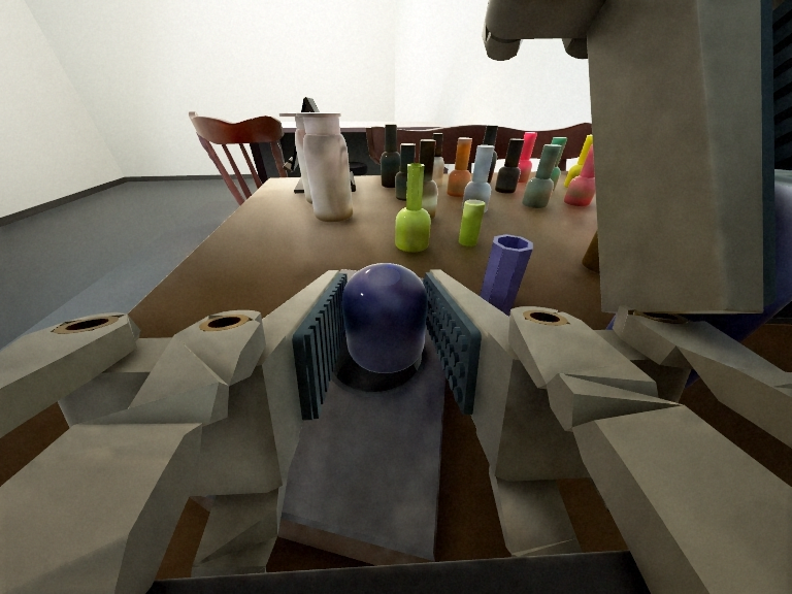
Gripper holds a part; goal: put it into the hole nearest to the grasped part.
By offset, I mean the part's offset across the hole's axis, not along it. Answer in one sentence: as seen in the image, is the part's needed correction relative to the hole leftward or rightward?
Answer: Its needed correction is leftward.
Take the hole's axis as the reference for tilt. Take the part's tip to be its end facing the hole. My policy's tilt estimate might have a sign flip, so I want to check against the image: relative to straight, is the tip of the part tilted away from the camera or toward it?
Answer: The tip is tilted away from the camera.
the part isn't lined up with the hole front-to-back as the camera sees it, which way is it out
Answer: back, away from the camera
